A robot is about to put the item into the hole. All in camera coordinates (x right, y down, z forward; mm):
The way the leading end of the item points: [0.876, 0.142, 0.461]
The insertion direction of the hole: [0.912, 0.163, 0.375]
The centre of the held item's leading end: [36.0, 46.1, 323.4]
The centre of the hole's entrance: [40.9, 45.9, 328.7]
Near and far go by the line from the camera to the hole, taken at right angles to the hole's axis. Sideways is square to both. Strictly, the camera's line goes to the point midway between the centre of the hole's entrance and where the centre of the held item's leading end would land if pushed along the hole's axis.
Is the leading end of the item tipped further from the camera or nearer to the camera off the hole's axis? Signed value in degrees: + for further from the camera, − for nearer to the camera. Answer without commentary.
+5
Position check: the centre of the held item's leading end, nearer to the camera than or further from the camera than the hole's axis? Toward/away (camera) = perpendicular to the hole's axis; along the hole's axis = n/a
nearer
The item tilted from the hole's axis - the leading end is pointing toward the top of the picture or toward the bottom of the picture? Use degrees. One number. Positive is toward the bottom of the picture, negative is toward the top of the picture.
-2
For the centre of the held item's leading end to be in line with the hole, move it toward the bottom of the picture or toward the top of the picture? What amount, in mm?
1.5 mm up
